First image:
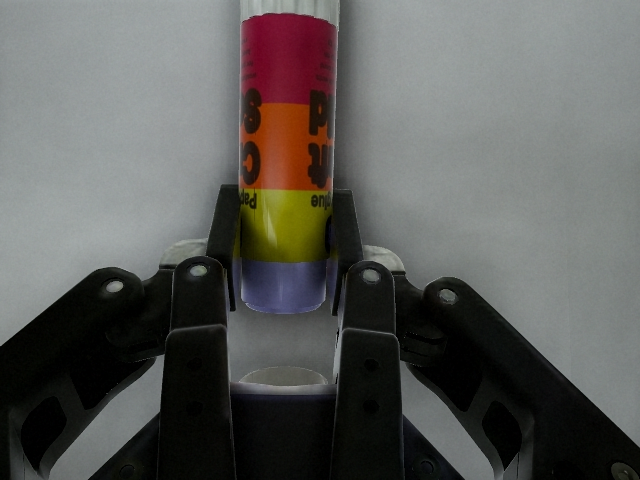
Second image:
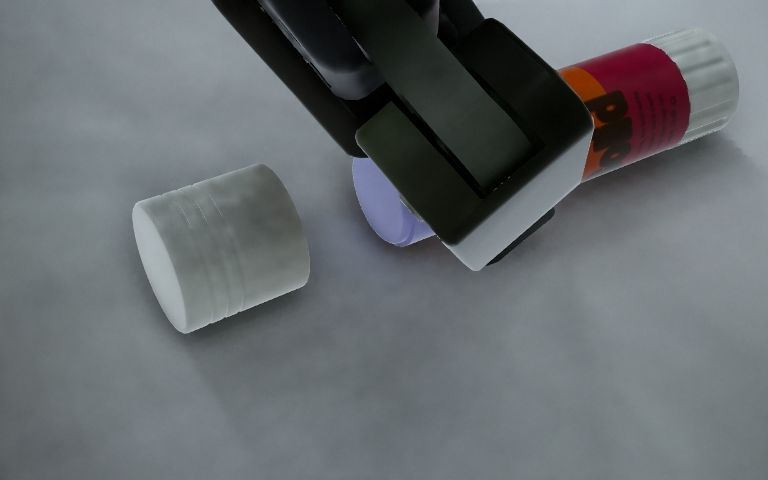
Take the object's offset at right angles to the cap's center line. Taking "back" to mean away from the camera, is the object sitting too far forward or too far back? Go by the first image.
too far back

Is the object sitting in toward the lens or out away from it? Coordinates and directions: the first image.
out
